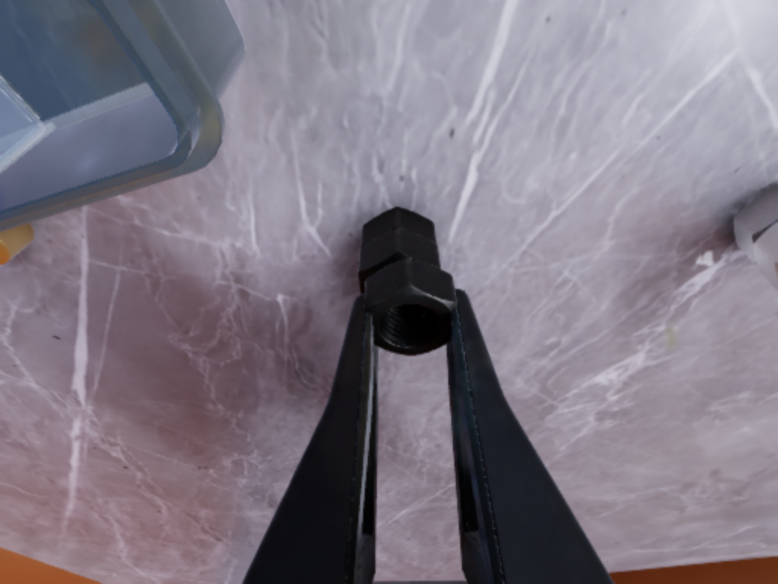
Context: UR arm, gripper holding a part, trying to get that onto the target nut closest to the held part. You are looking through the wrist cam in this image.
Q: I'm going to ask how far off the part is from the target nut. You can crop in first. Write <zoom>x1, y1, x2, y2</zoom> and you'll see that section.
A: <zoom>310, 170, 520, 380</zoom>
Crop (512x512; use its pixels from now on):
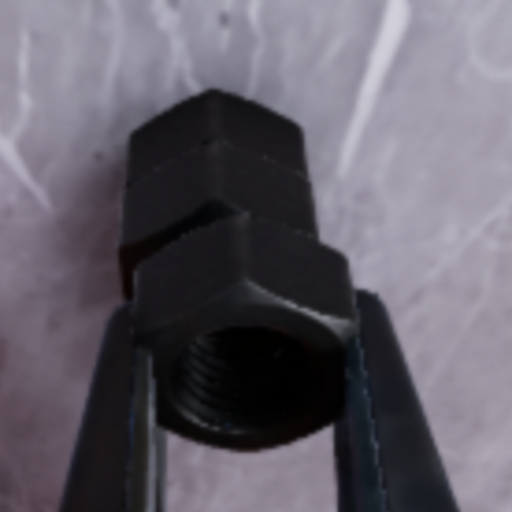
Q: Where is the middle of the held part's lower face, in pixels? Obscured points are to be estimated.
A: [243, 299]
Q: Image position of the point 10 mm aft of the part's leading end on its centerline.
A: [246, 362]
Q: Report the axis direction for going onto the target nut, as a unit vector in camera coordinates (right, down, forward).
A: [0.00, -0.69, 0.73]
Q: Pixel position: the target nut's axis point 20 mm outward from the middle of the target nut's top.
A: [225, 422]
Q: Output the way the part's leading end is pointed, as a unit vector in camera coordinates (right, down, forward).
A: [0.00, -0.68, 0.74]
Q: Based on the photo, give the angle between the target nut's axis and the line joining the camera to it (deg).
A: 43°
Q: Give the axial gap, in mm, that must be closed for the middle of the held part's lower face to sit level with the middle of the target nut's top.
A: 3.6 mm
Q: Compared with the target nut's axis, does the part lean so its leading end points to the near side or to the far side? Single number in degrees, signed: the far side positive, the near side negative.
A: 1
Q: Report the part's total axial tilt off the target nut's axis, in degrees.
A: 1°
